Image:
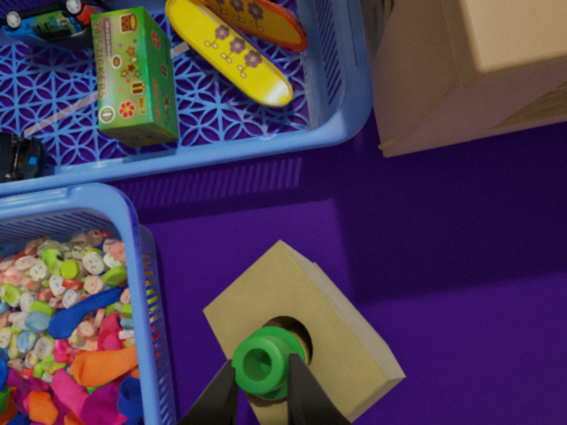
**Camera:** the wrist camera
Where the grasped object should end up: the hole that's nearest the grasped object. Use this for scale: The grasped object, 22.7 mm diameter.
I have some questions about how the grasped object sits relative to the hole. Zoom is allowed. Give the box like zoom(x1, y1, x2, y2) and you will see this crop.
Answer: zoom(190, 245, 370, 425)
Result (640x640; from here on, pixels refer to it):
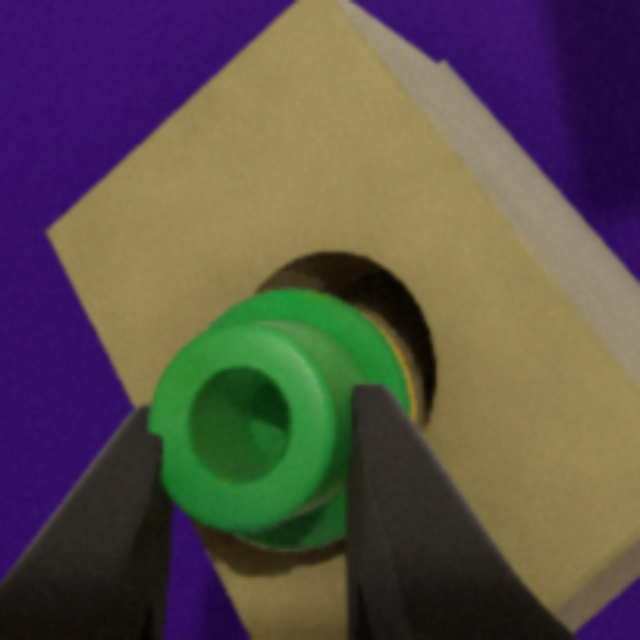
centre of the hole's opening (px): (327,371)
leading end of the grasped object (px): (307,411)
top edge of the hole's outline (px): (334,250)
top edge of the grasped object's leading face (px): (314,295)
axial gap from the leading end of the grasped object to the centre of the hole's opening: 0.0046 m
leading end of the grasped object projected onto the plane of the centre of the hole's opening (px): (326,412)
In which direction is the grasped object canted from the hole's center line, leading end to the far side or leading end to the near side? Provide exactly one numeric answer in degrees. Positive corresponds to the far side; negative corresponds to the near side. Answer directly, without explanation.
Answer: 16
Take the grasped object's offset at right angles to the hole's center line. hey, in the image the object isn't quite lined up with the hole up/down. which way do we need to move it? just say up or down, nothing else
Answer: up
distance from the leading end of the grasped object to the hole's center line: 0.0040 m
